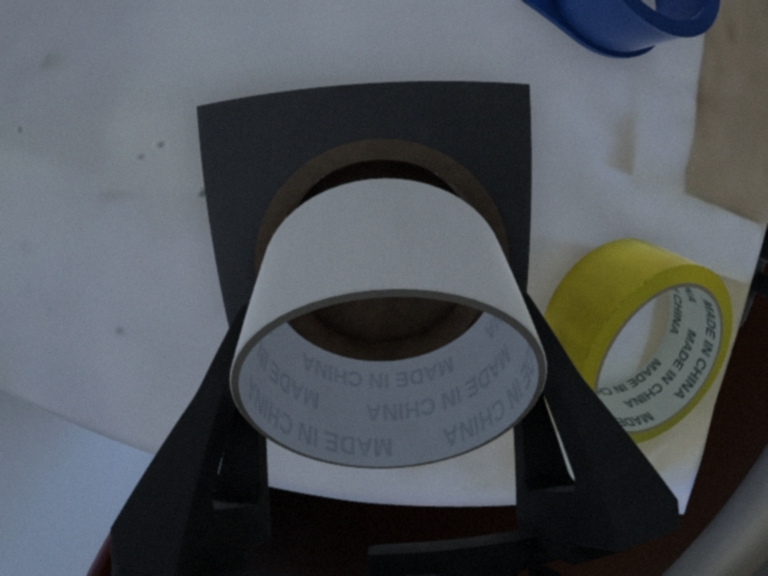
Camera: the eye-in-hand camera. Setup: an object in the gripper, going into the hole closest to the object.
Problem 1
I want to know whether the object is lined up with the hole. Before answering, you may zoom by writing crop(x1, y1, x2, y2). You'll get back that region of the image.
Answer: crop(180, 110, 540, 470)
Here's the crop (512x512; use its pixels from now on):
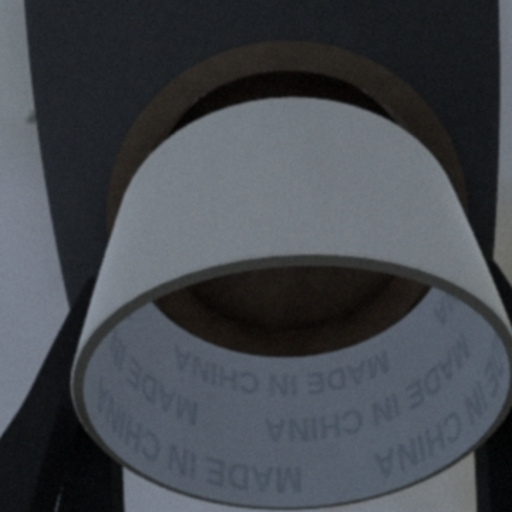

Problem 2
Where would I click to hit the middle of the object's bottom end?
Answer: (289, 255)

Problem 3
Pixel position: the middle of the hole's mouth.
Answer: (288, 230)

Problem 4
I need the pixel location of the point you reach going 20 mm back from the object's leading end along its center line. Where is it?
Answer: (293, 319)

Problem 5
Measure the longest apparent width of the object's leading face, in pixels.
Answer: 342

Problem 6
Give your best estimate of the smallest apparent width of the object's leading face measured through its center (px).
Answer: 265

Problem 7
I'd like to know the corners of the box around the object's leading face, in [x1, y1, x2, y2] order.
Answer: [117, 96, 459, 362]

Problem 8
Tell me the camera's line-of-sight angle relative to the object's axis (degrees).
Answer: 41

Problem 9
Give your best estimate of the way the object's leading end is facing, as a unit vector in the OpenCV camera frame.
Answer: [-0.04, -0.66, 0.75]

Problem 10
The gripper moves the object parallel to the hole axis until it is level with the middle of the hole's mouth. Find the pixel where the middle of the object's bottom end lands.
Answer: (288, 232)

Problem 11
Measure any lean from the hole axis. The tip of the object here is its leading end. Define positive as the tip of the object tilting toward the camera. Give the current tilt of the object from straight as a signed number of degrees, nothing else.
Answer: 21

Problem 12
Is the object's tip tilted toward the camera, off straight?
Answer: Yes.

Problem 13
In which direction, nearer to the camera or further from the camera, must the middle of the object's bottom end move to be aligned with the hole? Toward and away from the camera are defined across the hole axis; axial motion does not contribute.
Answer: nearer
